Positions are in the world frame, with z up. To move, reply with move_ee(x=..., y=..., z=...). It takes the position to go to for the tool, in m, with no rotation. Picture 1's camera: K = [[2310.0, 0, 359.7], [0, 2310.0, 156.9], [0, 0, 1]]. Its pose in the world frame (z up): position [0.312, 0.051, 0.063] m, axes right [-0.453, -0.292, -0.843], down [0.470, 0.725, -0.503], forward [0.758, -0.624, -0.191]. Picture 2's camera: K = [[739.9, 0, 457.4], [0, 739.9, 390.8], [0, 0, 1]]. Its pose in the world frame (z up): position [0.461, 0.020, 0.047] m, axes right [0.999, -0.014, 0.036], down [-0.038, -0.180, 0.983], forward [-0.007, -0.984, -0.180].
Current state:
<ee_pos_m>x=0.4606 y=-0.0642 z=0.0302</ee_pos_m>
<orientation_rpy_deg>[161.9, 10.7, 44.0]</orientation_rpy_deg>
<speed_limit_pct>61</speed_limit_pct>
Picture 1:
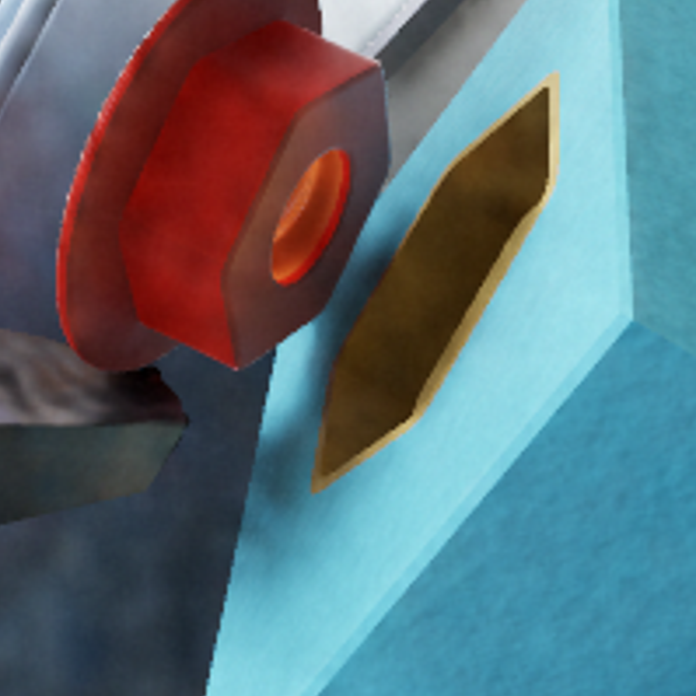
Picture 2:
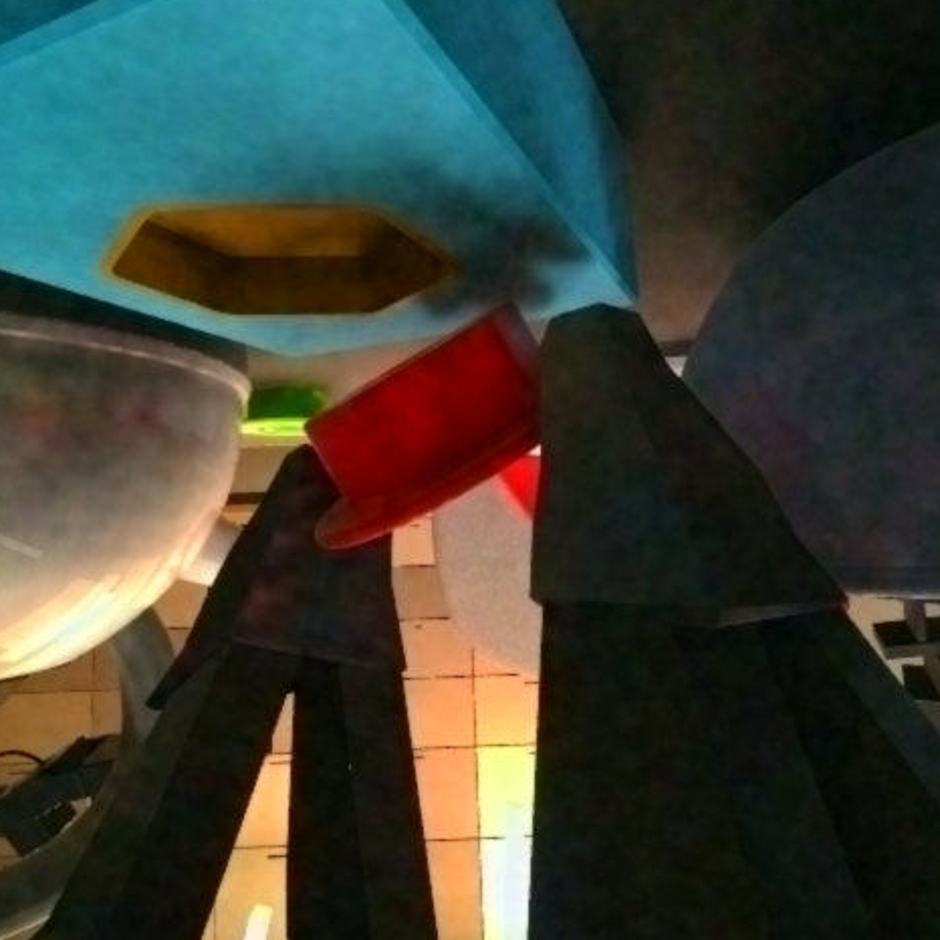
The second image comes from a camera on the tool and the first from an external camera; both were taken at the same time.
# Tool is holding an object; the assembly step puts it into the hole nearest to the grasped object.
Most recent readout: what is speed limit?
61%
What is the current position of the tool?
x=0.4606 y=-0.0642 z=0.0302
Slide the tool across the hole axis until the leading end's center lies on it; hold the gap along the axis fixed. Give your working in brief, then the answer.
Now at x=0.4606 y=-0.0642 z=0.0302
Move by x=-0.0115 y=0.0082 z=0.0000
x: 0.4606 - 0.0115 = 0.4491
y: -0.0642 + 0.0082 = -0.0560
z: 0.0302 + 0.0000 = 0.0302
Final answer: move_ee(x=0.4491, y=-0.0560, z=0.0302)
